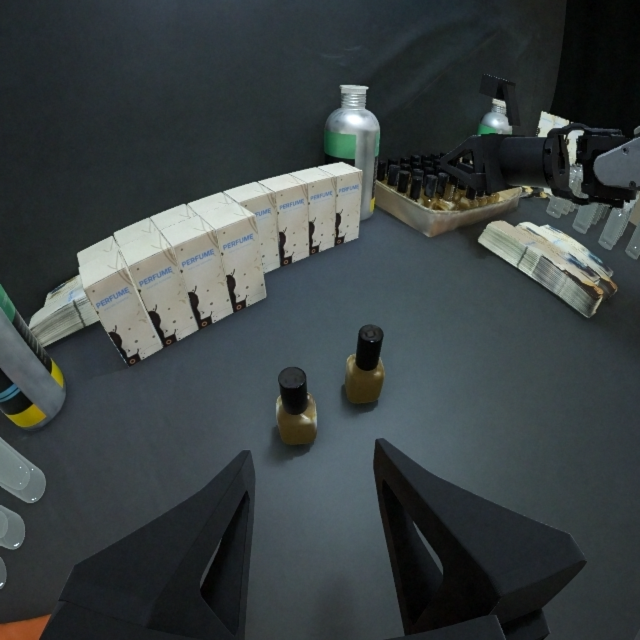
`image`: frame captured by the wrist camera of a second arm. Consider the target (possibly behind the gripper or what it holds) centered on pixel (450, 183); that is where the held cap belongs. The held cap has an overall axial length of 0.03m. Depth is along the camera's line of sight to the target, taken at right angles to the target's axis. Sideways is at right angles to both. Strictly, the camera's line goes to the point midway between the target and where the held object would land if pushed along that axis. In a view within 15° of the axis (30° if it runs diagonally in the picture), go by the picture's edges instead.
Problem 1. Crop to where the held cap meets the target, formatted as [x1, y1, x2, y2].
[400, 120, 500, 220]
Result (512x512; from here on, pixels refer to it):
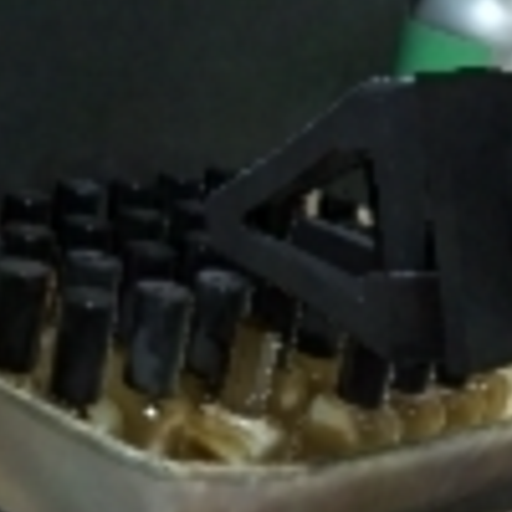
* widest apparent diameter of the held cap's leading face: 59 px
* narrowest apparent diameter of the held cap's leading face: 17 px
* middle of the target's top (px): (259, 325)
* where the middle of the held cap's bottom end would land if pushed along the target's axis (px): (245, 320)
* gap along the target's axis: 14 mm
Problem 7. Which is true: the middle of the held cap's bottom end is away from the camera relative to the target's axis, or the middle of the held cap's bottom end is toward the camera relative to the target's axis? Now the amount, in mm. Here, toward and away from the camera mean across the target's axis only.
Can't tell exactly from this view: somewhere between 4 mm toward and 15 mm away. A closer look or another angle would help.
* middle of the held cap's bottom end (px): (253, 273)
